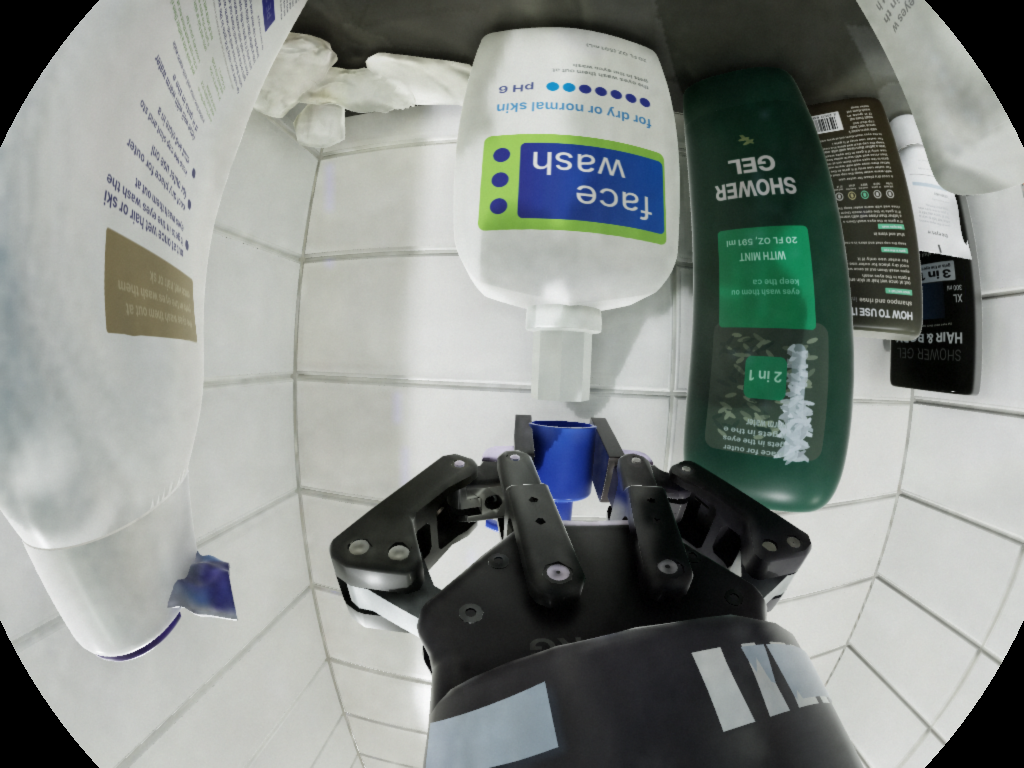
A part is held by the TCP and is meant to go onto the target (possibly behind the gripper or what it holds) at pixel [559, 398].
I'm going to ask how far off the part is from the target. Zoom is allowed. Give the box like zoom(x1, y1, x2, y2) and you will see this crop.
zoom(480, 340, 680, 540)
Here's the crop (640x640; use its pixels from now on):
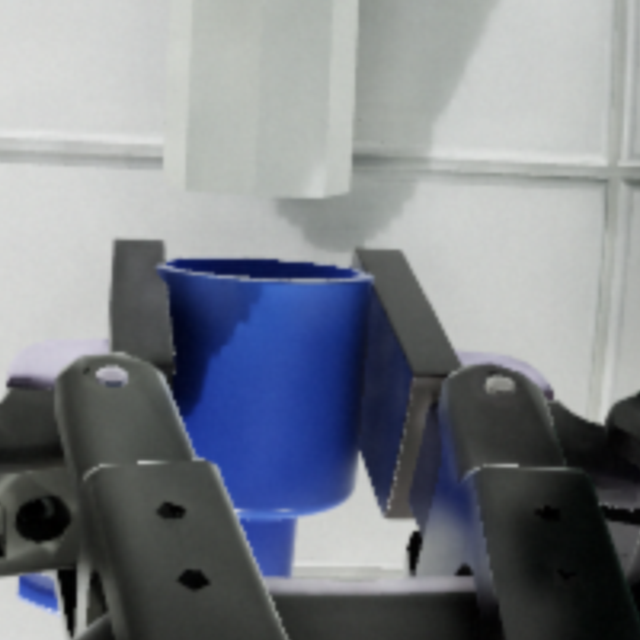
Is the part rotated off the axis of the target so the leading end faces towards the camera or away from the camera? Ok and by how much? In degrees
Away, 3°
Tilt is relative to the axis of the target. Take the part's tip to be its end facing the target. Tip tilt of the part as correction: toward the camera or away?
As correction, the tip should be tilted 3° toward the camera.
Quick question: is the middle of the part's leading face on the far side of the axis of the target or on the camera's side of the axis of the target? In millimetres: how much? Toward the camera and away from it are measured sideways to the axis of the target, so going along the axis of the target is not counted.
Unclear from this view: probably between 7 mm to the camera's side and 13 mm to the far side. A closer look or another angle would help.
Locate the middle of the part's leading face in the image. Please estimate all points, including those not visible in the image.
(263, 268)
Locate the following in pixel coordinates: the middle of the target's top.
(255, 188)
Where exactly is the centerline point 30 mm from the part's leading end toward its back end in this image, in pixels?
(249, 482)
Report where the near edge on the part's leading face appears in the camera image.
(263, 280)
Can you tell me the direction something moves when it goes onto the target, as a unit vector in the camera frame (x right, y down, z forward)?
[0.04, -1.00, -0.06]
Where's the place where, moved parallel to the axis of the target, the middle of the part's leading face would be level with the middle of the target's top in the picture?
(268, 188)
